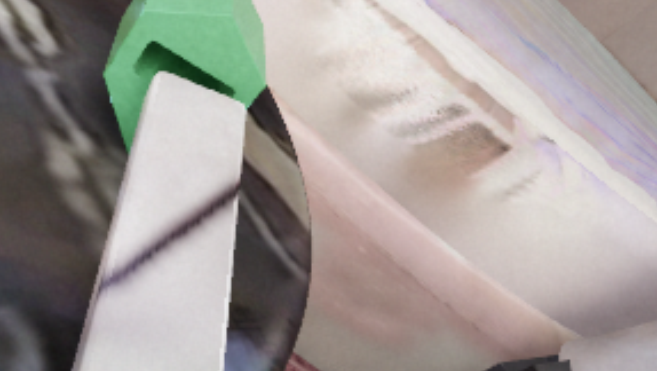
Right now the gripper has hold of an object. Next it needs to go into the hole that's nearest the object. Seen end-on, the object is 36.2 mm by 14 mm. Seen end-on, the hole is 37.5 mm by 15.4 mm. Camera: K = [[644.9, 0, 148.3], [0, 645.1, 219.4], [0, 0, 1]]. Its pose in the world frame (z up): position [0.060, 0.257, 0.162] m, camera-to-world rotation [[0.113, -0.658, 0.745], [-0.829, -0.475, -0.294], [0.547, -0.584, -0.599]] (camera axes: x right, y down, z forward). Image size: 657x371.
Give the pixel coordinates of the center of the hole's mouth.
[183, 80]
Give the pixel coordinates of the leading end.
[196, 98]
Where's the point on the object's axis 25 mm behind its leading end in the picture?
[188, 142]
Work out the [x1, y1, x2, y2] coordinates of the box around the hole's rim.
[133, 40, 233, 116]
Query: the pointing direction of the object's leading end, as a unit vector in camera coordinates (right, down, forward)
[0.16, -0.73, 0.67]
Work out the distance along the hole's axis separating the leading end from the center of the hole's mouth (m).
0.004
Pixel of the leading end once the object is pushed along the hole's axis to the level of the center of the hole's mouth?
[197, 92]
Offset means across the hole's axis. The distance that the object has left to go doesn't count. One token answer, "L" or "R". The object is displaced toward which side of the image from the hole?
R
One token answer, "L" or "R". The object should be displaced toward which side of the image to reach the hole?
L
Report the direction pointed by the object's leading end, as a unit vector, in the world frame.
[0.99, 0.02, 0.11]
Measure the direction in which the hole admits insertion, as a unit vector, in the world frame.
[1.00, 0.00, 0.00]
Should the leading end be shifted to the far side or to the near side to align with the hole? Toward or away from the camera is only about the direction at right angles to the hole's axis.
Near side
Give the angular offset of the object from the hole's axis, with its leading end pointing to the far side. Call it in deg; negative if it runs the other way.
-6.1
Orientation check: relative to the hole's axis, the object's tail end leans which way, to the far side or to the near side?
Far side
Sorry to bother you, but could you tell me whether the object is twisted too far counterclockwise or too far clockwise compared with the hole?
Counterclockwise
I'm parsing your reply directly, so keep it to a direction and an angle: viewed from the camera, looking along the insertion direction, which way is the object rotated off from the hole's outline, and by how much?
counterclockwise 9.6°
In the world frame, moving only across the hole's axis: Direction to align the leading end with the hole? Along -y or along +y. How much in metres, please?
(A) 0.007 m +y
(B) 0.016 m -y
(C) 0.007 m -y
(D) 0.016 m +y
A
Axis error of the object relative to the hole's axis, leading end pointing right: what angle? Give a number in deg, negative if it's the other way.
+2.1
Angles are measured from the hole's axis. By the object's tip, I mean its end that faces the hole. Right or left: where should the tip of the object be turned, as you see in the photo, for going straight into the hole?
left
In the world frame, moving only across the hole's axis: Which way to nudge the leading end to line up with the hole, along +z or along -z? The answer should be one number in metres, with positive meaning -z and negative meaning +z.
-0.001
